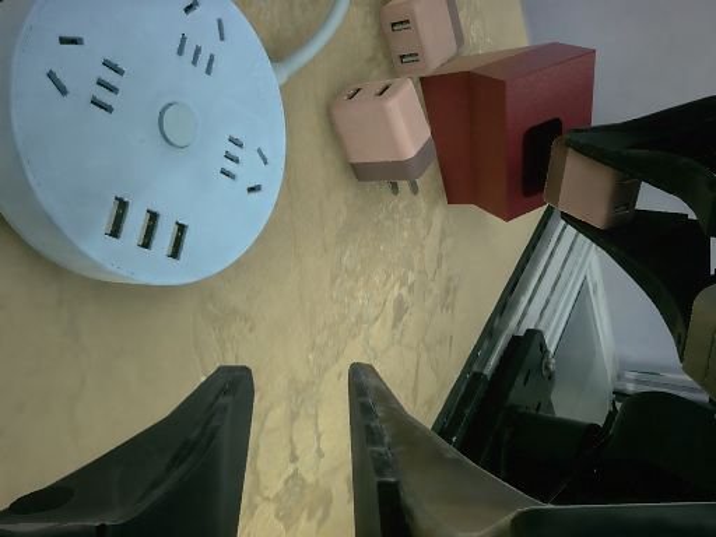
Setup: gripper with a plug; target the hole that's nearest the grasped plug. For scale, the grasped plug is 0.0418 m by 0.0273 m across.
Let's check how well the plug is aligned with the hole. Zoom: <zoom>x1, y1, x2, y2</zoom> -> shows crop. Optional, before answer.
<zoom>480, 40, 680, 240</zoom>
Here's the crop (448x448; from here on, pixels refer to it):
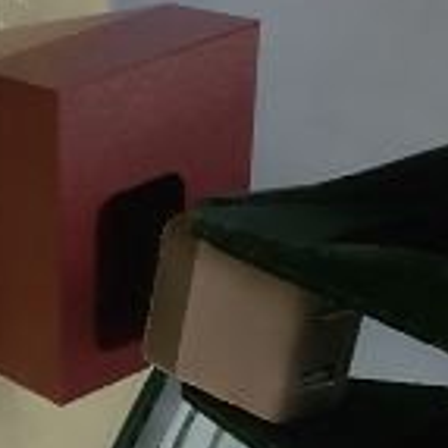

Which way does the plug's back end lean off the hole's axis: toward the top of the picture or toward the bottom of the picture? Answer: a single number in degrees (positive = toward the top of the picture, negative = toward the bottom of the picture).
-1

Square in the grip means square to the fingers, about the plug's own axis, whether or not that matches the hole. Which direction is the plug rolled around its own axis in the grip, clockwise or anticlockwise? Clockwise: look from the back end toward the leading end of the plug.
clockwise

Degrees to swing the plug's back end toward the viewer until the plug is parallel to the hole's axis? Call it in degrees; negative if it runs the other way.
1

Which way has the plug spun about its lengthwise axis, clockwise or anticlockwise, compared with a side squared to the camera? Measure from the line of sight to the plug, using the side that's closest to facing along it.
anticlockwise

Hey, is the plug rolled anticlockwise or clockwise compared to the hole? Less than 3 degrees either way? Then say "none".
clockwise

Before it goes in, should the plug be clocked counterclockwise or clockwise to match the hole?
counterclockwise
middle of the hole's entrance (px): x=139, y=264
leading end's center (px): x=142, y=264
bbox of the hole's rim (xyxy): [95, 166, 186, 358]
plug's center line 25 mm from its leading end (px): x=211, y=293
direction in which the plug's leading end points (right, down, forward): [-0.49, -0.44, 0.76]
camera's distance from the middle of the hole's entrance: 40.2 cm
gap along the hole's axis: 1 mm
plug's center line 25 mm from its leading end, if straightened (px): x=212, y=291
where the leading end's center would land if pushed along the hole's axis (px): x=139, y=262
